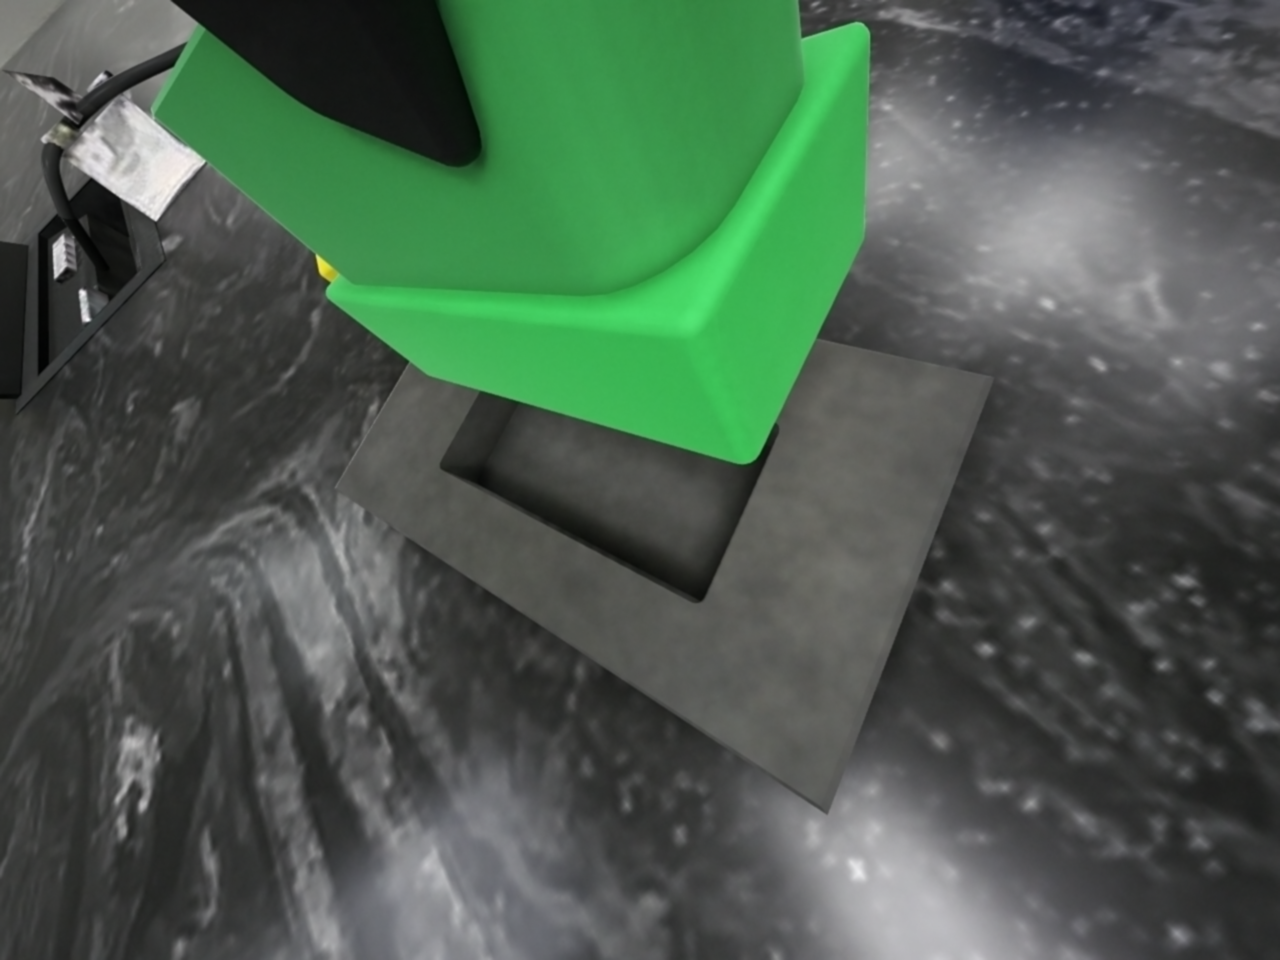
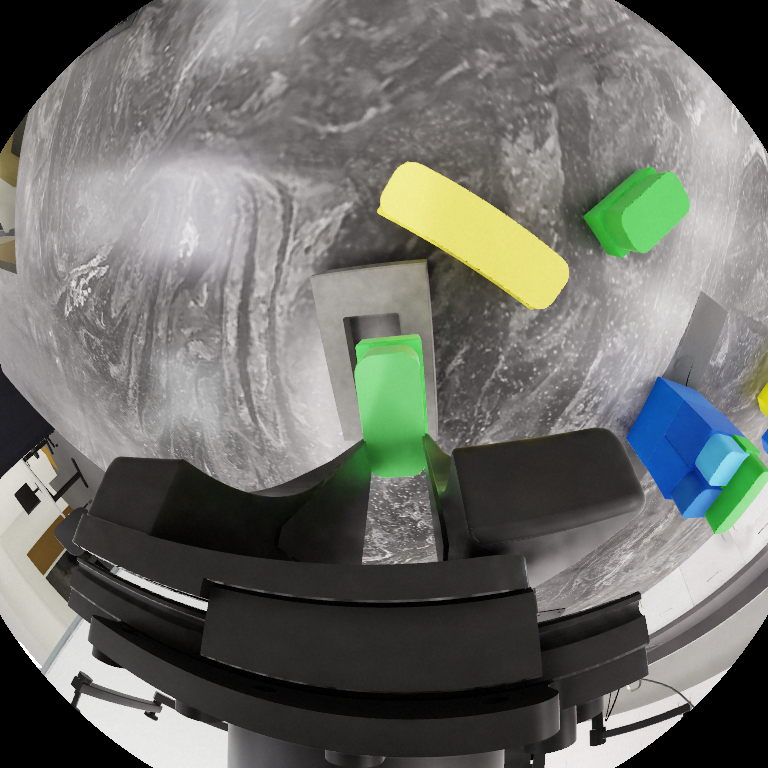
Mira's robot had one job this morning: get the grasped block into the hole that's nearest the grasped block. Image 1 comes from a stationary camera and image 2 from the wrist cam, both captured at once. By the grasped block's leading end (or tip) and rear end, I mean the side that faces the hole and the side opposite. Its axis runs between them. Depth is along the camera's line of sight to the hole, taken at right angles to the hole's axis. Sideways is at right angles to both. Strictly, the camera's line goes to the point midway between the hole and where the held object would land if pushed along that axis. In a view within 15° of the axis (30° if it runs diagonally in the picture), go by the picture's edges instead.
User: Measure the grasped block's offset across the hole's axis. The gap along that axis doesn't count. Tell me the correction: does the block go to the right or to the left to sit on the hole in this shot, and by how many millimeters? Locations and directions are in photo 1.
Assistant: To the left, 15 millimeters

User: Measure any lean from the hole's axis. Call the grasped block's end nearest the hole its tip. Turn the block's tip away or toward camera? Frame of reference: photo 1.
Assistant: away
